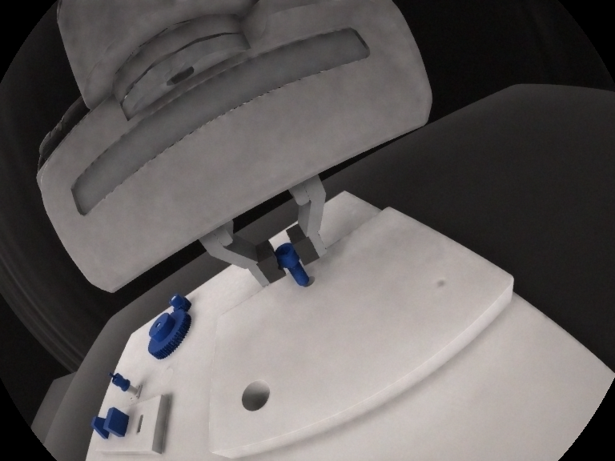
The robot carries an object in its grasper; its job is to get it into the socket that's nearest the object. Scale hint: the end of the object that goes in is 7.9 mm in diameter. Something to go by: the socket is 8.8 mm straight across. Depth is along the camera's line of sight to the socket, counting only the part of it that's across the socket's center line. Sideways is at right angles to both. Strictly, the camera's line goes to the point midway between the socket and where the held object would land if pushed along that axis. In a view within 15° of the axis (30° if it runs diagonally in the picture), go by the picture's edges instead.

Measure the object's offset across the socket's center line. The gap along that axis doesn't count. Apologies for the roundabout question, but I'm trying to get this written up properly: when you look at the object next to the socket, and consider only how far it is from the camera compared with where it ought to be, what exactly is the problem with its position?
It's too far from the camera
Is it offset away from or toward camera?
Away
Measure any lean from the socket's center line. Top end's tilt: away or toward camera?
toward
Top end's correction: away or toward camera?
away
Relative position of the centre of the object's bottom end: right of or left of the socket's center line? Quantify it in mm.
left, 2.3 mm
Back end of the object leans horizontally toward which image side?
Right
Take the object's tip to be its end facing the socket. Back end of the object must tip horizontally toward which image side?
Left
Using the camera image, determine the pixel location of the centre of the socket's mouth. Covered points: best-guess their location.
(308, 281)
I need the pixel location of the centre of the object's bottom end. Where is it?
(303, 280)
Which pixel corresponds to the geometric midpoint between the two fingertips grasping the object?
(294, 266)
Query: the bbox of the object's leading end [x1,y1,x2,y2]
[297, 275, 309, 286]
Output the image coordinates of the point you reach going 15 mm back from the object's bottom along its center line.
(293, 265)
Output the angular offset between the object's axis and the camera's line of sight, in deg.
44°
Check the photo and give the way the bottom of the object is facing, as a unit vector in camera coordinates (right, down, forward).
[0.35, 0.72, 0.59]
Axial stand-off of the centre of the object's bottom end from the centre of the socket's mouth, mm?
1.4 mm
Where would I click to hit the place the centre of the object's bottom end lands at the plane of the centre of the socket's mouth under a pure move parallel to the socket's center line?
(304, 282)
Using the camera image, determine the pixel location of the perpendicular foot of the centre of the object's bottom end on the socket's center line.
(307, 279)
